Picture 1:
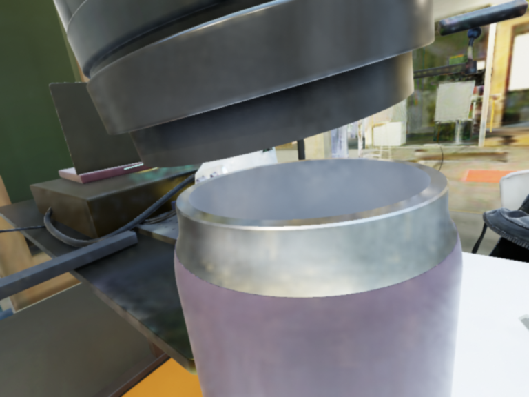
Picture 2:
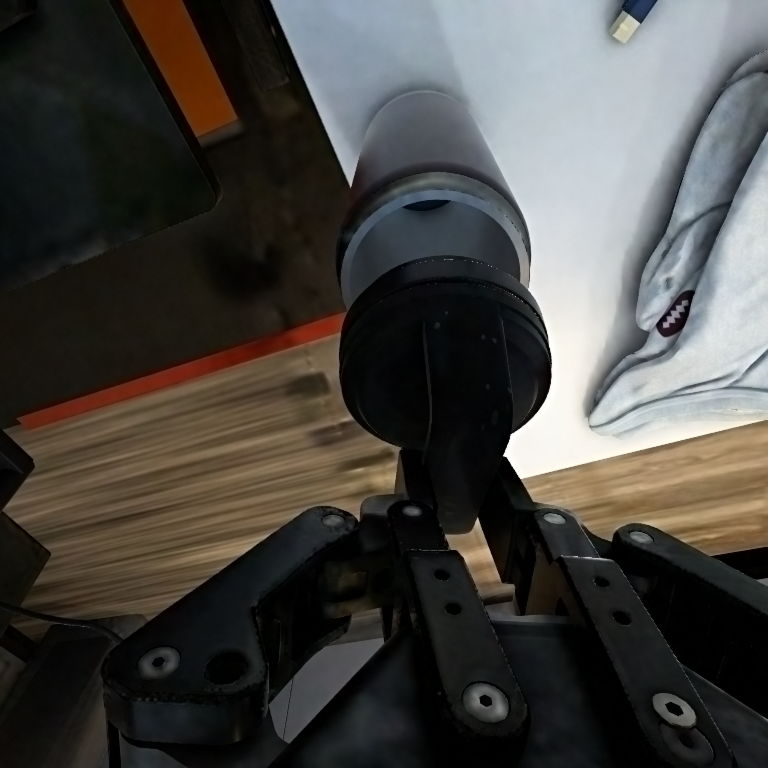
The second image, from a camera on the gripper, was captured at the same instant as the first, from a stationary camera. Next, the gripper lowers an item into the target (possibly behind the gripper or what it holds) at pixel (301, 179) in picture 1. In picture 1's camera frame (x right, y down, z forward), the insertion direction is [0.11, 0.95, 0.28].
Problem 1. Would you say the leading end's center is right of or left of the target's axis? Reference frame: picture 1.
left
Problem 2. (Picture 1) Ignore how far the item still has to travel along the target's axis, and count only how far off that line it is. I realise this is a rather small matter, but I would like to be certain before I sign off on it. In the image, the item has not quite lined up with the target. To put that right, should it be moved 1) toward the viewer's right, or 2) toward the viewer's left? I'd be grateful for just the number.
1
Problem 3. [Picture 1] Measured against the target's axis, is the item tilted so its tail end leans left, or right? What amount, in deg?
left, 8 degrees
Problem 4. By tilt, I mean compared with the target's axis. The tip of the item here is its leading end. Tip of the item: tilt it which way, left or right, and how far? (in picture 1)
8° to the left
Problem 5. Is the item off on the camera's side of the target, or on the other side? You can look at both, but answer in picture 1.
the camera's side
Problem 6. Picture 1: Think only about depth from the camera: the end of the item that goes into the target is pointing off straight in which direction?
Away from the camera
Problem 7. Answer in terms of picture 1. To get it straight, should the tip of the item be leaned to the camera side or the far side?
Lean it 7° to the camera side.
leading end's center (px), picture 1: (270,120)
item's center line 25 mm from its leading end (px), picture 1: (244,16)
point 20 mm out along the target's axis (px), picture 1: (296,113)
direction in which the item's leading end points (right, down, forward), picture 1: [0.26, 0.89, 0.37]
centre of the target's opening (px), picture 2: (434,285)
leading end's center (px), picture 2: (439,330)
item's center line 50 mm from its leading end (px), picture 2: (448,430)
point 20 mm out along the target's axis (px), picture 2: (436,308)
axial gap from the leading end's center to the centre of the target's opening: 19 mm
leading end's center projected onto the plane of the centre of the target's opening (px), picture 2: (437,307)
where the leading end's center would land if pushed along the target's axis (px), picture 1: (277,187)
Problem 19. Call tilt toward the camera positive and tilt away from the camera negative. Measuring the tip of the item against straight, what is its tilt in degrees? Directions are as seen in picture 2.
+10°
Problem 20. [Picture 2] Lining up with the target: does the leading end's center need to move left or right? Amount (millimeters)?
left, 1 mm
